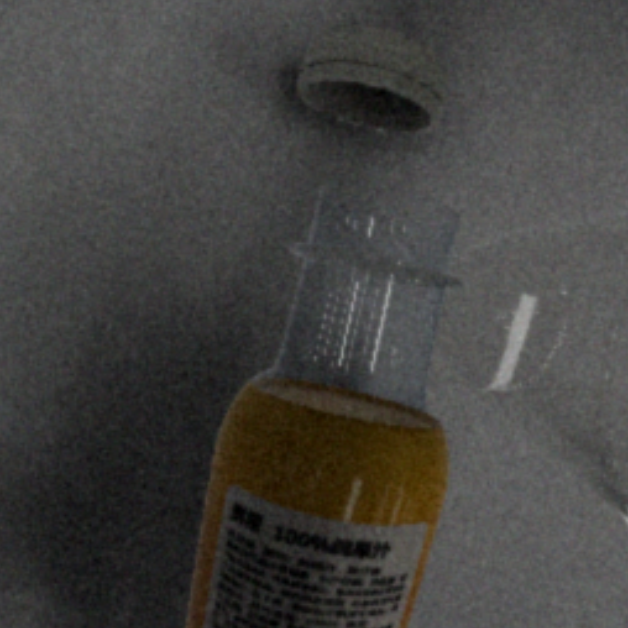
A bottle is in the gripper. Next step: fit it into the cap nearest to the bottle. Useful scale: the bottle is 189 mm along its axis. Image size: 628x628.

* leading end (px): (390, 204)
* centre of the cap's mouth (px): (367, 107)
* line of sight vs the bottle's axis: 77.6 deg
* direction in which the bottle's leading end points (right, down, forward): [0.22, -0.98, -0.01]
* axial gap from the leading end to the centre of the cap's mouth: 26.7 mm
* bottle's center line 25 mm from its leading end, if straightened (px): (364, 312)
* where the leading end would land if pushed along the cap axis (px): (415, 95)

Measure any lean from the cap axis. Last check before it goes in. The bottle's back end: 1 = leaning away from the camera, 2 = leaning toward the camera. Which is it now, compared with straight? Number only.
2

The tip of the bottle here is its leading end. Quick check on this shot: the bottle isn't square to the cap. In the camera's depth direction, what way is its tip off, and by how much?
Away from the camera, 3.2°

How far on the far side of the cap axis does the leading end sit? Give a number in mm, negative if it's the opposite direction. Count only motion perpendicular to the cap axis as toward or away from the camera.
-17.4

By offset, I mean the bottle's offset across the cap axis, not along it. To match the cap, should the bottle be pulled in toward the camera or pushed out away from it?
Pushed out

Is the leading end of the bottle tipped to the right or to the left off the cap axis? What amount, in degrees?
0.6 deg left
